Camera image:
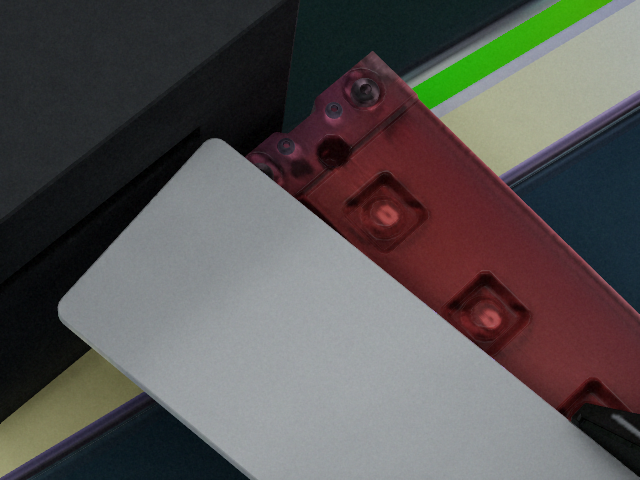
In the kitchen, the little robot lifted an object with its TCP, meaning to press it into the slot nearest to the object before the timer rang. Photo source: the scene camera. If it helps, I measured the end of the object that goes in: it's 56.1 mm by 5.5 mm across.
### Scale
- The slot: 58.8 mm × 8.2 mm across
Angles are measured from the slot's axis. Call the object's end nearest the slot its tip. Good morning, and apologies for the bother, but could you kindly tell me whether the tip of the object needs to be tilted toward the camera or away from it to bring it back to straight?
Away
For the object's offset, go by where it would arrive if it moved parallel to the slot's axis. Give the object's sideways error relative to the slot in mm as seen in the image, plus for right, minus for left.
+3.5 mm
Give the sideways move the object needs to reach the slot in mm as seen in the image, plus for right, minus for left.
-3.5 mm
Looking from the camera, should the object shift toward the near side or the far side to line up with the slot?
Near side
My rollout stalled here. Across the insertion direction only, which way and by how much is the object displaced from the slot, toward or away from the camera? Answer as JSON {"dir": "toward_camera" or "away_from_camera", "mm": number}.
{"dir": "away_from_camera", "mm": 3.2}
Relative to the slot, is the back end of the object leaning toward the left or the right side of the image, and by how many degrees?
Toward the right side, 8 degrees
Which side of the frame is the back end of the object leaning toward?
Right
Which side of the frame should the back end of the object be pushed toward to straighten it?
Left
